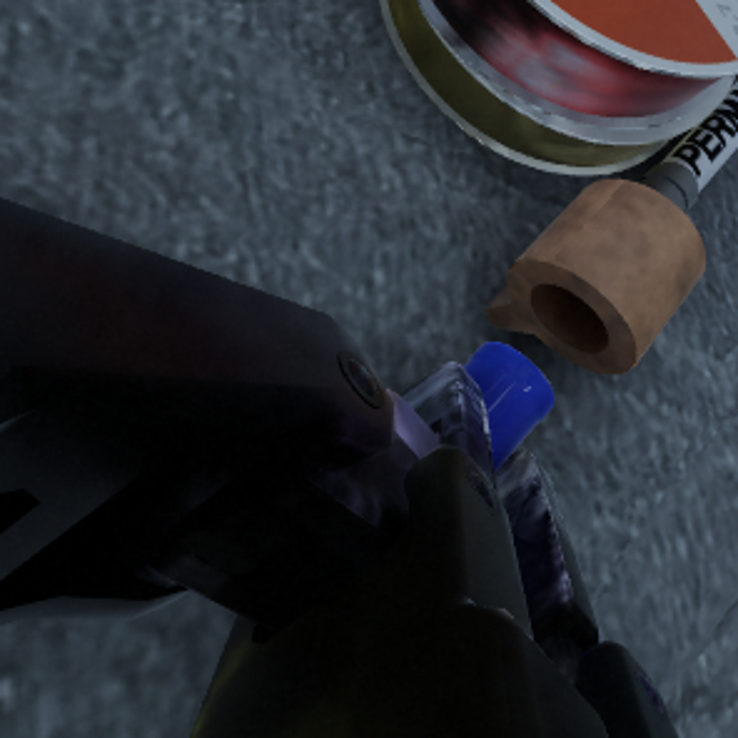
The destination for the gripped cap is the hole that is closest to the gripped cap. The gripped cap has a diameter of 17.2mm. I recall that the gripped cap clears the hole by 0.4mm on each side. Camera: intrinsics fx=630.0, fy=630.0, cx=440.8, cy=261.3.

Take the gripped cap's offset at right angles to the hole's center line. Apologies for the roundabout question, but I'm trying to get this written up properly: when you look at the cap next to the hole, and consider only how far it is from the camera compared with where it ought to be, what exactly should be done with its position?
Move it closer to the camera
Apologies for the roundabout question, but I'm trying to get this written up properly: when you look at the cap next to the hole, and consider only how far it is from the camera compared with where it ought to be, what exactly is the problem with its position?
It's too far from the camera
